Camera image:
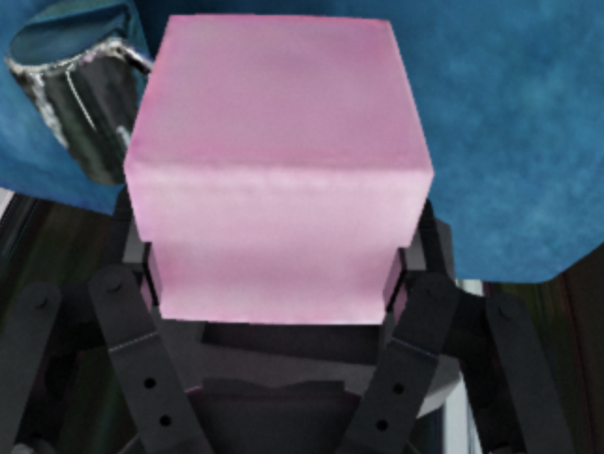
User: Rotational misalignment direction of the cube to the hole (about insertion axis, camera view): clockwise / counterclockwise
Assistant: counterclockwise
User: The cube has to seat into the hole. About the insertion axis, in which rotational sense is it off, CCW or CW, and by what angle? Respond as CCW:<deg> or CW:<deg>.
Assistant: CCW:7
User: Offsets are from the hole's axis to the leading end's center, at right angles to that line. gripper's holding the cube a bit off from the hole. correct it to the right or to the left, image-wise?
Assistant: to the right
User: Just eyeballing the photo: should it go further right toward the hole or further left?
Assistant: It should go further right.
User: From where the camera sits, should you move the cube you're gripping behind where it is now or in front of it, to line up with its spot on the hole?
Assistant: Behind
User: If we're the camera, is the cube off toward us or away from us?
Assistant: toward us
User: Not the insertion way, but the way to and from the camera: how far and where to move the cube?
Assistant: 4.3 mm farther from the camera
